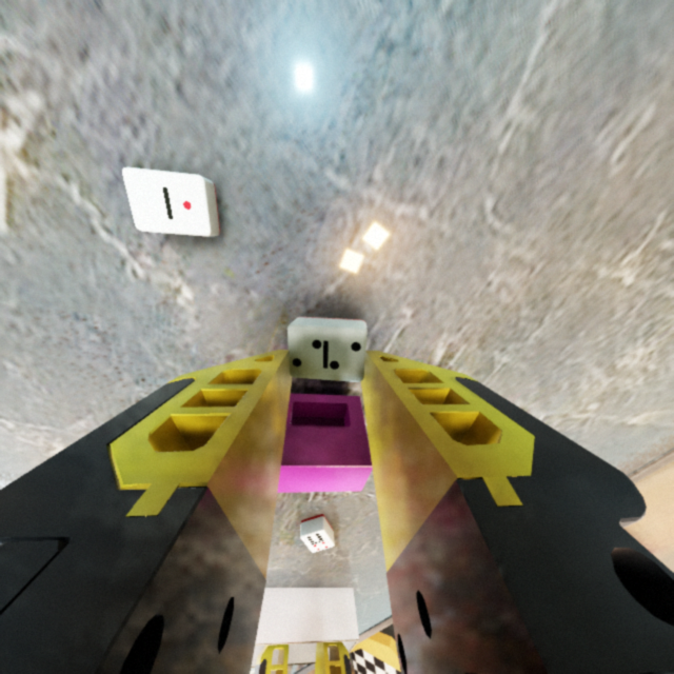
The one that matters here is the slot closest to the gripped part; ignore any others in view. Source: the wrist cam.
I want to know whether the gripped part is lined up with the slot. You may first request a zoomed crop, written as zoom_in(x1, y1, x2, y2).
zoom_in(240, 260, 450, 470)
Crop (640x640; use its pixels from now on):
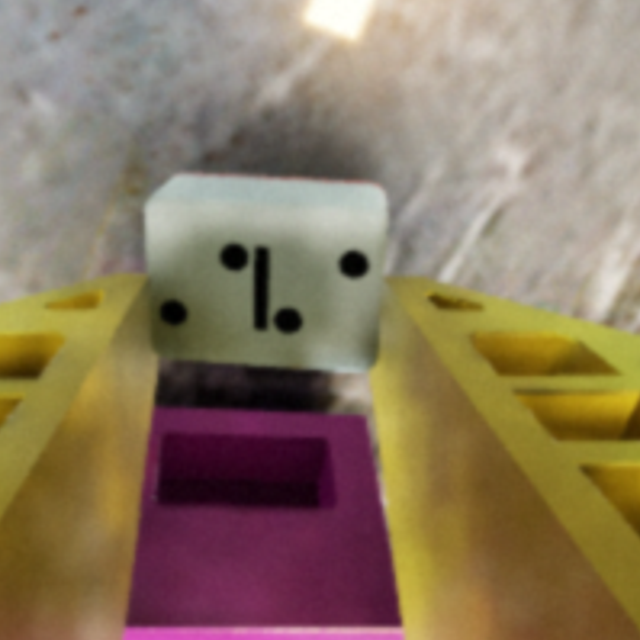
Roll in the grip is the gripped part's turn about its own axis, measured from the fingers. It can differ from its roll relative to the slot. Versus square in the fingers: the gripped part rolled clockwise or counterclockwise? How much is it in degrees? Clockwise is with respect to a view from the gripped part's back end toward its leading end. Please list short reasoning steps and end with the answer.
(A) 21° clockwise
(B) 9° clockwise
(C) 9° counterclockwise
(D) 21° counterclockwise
Across its leading end, its midline runs from (163, 337) to (375, 353)
Square in the fingers, that would run from (160, 345) to (374, 344)
So it's rolled about 9° clockwise
So: B
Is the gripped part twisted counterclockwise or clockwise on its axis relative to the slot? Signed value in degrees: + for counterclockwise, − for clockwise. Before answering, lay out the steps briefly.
Across its leading end, its midline runs from (163, 337) to (375, 353)
Matched to the slot, that would run from (159, 347) to (373, 342)
So it's rolled about 12° clockwise
So: -12
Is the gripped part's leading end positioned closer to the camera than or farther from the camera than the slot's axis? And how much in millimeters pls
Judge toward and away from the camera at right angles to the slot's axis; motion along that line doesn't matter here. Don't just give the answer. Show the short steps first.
Leading end at (268, 345), slot at (246, 469)
Gap along the axis ≈ 34.1 mm
Pushed straight in, it lands at (242, 495)
Its miss has a component of 26.4 px closer to the camera
Scale that way ≈ 5.28 px/mm
Offset = 26.4 / 5.28 = 5.0 mm
So: closer, 5.0 mm
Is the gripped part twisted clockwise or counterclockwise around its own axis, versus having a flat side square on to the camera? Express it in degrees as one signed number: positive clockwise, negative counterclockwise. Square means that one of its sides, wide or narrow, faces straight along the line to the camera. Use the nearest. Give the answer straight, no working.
8
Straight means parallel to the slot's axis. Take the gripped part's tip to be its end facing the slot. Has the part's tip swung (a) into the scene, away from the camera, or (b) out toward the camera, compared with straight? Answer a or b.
b
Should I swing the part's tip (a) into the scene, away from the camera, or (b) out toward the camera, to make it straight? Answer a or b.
a
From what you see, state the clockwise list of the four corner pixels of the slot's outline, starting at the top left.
(159, 431), (329, 438), (338, 508), (152, 504)
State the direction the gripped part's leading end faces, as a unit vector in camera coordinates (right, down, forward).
[-0.03, 0.95, 0.32]
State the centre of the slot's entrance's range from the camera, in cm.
12.6 cm
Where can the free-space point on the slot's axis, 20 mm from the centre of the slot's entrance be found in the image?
(260, 388)
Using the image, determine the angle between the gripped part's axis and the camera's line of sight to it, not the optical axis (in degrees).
62°
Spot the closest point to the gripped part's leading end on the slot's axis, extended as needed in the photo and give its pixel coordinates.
(271, 320)
